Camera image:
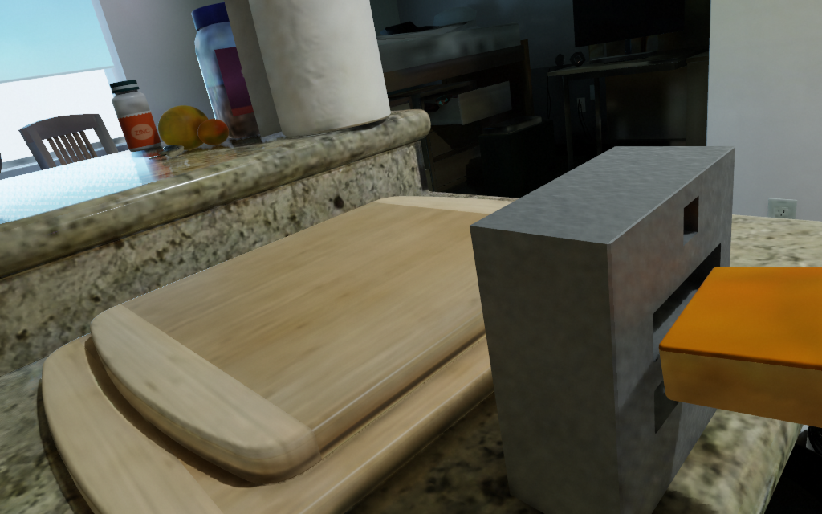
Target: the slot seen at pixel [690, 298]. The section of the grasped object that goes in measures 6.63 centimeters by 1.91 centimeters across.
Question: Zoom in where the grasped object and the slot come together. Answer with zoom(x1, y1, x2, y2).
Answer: zoom(392, 84, 822, 514)
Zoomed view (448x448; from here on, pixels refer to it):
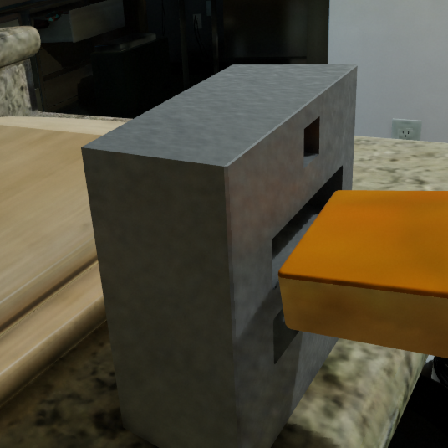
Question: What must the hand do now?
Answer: Swing the grasped object's tail end 9 degrees down in the image, pivoting on its leading end. Move the grasped object 9.8 mm up in the image and 21.4 mm away from the camera. Then push it straight in.
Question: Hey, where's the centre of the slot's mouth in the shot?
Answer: (310, 223)
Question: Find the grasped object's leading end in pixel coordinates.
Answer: (311, 251)
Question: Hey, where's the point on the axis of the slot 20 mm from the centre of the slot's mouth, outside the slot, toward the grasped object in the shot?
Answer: (372, 234)
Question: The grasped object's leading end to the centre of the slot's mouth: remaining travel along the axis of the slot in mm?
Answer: 8.5 mm
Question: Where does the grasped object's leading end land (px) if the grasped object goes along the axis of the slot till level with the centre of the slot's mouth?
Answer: (285, 245)
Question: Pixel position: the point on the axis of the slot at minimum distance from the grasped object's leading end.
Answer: (335, 227)
